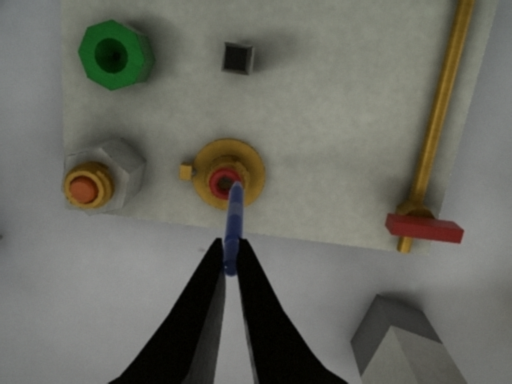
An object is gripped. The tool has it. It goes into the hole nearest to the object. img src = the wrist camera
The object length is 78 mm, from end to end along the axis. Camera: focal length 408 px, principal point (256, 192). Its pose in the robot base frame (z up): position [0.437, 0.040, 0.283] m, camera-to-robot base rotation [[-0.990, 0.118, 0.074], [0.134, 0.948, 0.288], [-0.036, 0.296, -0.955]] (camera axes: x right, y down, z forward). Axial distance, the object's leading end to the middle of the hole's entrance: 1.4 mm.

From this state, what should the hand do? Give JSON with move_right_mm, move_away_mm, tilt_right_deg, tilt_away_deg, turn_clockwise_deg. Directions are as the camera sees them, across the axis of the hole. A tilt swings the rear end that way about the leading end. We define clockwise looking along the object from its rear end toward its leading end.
{"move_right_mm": -6.3, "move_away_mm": 3.4, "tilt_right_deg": -5, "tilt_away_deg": -7, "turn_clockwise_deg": 0}
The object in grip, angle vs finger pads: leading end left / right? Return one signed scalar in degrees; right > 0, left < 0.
0
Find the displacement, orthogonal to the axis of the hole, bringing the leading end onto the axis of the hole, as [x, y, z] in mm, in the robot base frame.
[7.1, 0.3, 0.0]
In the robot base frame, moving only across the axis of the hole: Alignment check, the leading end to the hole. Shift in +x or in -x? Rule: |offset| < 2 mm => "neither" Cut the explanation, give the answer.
+x
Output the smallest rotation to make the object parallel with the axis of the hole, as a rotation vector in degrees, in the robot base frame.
[9, 1, 0]
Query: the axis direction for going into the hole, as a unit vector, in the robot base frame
[0.00, 0.00, -1.00]
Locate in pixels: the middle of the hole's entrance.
(224, 185)
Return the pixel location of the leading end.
(237, 183)
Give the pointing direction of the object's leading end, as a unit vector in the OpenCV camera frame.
[-0.01, -0.44, 0.90]
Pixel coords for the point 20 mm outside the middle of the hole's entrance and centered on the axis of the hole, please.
(220, 196)
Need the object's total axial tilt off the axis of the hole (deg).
9°
